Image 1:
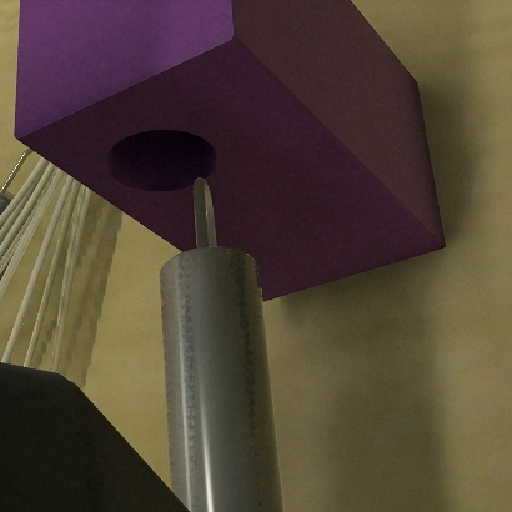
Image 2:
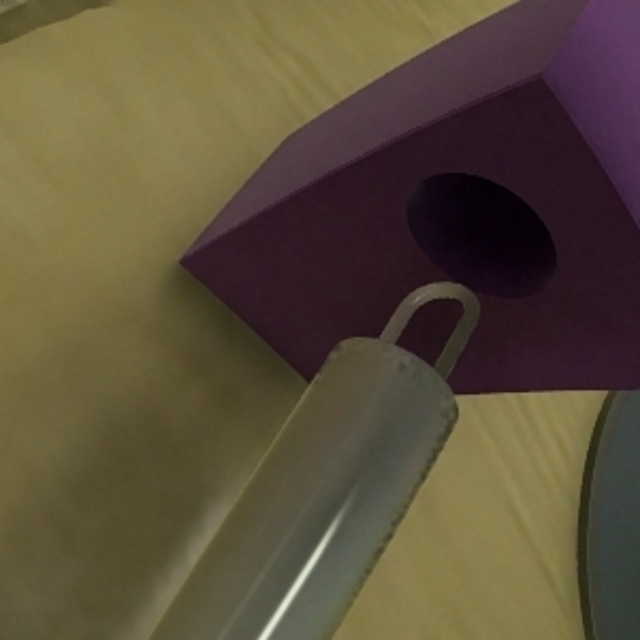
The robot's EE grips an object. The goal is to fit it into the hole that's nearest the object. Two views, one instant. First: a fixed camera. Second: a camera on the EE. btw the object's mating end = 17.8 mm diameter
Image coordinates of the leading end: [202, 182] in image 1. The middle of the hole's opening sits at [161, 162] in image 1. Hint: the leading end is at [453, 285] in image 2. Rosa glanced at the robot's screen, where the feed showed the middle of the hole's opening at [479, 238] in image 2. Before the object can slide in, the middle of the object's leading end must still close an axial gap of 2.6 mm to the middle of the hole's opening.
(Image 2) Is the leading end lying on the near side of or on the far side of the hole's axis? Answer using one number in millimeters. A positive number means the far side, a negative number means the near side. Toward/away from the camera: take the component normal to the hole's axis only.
+8.2
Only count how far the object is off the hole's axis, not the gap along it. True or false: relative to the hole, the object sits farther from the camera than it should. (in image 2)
True
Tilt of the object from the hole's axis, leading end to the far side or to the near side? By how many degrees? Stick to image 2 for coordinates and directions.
0.8° to the near side
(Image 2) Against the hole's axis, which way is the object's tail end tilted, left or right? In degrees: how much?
1.0° right
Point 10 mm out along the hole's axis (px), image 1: [162, 208]
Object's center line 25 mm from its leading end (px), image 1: [211, 302]
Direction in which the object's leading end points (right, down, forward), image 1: [-0.01, -0.88, 0.47]
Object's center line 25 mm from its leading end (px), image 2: [373, 423]
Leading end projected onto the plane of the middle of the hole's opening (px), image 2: [461, 272]
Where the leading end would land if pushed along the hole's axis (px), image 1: [201, 170]
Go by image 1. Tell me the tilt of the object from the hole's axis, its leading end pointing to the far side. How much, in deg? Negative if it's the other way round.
+0.6
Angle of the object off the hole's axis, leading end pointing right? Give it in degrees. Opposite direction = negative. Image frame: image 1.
-1.2
